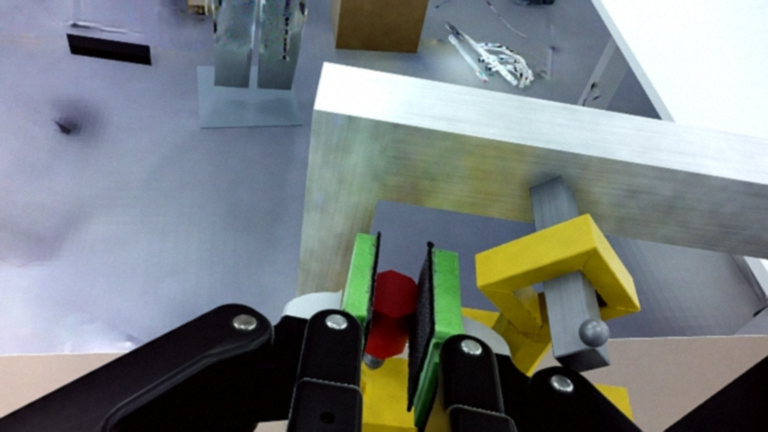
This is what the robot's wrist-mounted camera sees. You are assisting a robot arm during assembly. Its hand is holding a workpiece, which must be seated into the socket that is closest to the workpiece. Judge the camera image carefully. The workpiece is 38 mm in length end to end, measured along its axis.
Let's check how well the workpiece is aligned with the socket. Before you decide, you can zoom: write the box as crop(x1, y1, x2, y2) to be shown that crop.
crop(310, 290, 440, 420)
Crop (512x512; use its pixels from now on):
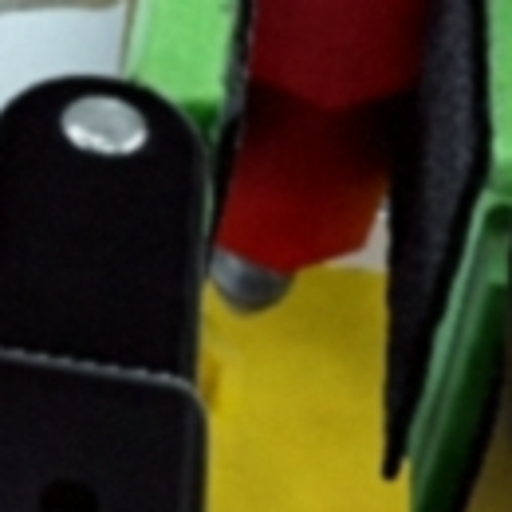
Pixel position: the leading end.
(243, 298)
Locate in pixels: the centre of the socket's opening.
(169, 373)
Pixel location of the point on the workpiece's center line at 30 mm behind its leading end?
(307, 77)
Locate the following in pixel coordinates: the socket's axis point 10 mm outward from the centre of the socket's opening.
(185, 318)
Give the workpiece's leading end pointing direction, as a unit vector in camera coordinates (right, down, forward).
[-0.17, 0.71, 0.69]
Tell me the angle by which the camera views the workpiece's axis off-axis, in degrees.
33°
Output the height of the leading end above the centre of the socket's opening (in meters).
0.008 m
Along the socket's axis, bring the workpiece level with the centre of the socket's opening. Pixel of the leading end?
(229, 344)
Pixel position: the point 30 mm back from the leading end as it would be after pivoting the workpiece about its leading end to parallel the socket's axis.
(304, 104)
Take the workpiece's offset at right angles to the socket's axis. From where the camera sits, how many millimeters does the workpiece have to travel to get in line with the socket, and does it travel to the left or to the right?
4 mm, to the left
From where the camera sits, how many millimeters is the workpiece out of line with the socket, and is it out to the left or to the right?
4 mm, to the right
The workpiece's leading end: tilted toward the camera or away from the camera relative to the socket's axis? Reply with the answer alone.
Toward
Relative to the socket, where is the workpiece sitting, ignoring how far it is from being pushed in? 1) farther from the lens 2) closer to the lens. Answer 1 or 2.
1
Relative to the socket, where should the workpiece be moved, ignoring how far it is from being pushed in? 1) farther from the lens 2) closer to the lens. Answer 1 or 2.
2
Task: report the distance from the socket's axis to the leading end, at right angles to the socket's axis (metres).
0.006 m
